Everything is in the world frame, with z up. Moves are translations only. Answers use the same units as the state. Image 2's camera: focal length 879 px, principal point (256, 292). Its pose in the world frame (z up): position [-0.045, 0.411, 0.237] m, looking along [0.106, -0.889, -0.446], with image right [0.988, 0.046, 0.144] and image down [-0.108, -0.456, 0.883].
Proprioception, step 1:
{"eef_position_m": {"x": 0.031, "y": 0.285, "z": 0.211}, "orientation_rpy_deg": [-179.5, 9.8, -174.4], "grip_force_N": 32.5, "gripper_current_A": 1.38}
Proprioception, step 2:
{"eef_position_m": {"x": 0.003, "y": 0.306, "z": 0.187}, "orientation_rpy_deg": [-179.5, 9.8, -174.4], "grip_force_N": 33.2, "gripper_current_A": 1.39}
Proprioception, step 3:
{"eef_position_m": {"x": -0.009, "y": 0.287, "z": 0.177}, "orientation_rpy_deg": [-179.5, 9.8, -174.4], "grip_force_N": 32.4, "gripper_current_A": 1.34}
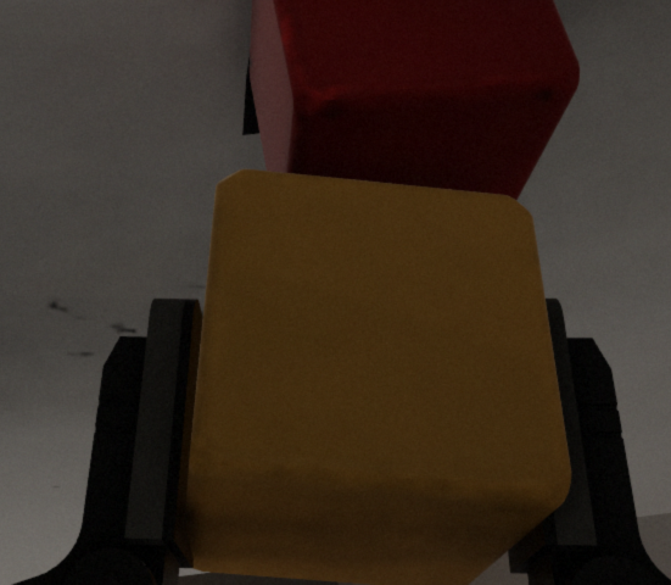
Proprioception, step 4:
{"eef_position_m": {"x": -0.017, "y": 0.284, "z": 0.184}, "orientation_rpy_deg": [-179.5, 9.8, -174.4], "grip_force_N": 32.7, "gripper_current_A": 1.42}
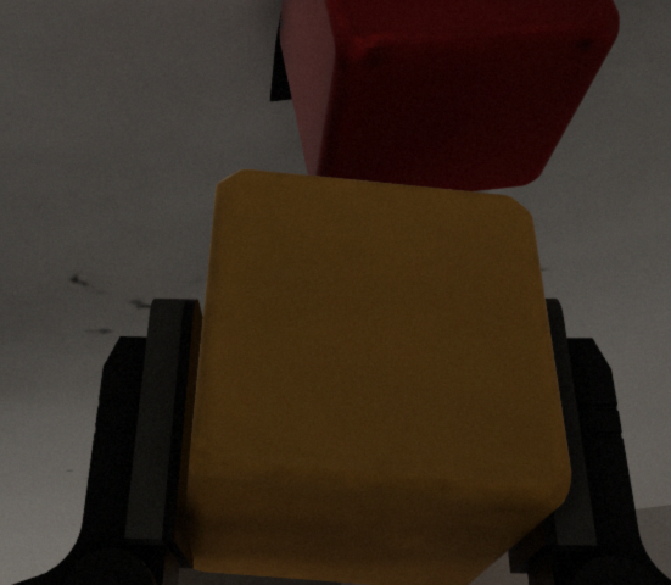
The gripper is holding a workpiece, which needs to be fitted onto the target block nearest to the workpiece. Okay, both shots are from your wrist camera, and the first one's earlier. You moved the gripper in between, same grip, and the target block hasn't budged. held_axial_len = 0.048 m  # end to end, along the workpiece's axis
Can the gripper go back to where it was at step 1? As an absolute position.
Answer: {"x": 0.031, "y": 0.285, "z": 0.211}
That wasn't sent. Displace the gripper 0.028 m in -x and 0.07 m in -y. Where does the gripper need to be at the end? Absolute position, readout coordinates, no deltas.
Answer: {"x": -0.045, "y": 0.214, "z": 0.184}
